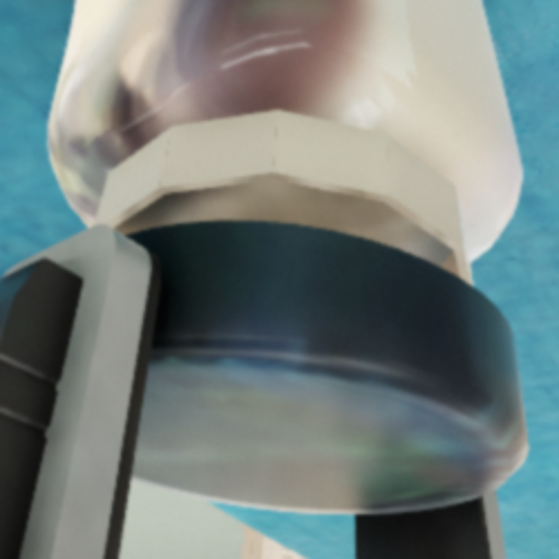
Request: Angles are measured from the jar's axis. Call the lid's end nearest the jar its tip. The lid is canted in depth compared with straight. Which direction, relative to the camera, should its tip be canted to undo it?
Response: Away from the camera
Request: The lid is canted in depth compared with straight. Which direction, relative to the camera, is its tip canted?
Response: Toward the camera
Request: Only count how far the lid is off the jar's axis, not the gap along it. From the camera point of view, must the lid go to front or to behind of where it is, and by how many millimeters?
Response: To behind, 5.2 mm
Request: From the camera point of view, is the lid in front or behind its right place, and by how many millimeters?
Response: In front, 5.2 mm
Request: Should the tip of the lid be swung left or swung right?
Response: It should be swung left.
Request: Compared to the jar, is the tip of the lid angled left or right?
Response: Right.
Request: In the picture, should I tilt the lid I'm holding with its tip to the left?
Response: Yes
